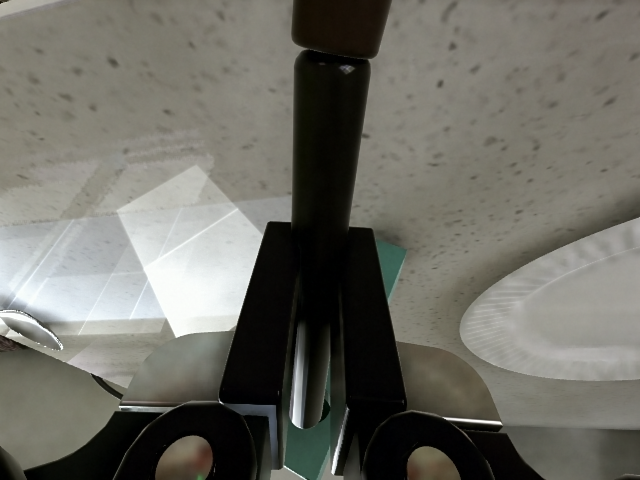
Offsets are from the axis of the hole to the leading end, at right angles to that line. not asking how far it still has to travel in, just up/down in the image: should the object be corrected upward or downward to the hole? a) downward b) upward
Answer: b

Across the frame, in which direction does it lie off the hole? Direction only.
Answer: left

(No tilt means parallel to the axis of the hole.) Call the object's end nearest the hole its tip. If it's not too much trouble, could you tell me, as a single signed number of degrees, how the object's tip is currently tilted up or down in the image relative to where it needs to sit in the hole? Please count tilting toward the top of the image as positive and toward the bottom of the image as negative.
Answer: -13.7°

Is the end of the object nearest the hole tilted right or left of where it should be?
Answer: left

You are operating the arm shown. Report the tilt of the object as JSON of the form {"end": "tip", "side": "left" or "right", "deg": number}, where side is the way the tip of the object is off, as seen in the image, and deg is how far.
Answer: {"end": "tip", "side": "left", "deg": 4.8}

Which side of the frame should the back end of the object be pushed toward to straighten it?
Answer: Left
